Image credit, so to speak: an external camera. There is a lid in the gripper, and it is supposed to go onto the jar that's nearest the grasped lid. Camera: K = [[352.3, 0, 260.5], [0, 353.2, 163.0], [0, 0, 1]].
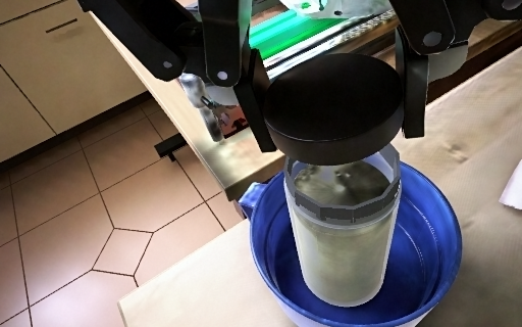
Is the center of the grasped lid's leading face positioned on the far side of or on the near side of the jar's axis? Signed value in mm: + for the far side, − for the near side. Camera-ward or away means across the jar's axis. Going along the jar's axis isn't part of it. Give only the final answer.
+11.9
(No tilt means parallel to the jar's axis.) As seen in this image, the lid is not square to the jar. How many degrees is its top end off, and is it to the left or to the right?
7.4 degrees, to the left
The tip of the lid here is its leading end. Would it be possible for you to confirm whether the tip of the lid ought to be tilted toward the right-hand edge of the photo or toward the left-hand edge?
It ought to be tilted toward the left-hand edge.
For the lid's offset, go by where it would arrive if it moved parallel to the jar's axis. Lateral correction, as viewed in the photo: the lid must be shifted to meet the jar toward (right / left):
Right
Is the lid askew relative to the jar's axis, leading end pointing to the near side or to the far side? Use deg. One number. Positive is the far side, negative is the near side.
+1.7
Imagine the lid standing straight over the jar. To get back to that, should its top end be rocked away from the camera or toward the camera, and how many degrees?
Away from the camera, 1.7 degrees.
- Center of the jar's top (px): [340, 161]
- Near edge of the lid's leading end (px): [333, 168]
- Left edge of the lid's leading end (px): [270, 125]
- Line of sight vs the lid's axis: 47.5 deg
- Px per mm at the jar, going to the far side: 1.9
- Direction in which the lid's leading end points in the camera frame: [0.29, 0.63, 0.72]
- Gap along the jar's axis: 13.3 mm
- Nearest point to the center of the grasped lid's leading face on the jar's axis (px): [340, 138]
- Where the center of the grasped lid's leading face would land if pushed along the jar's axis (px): [333, 141]
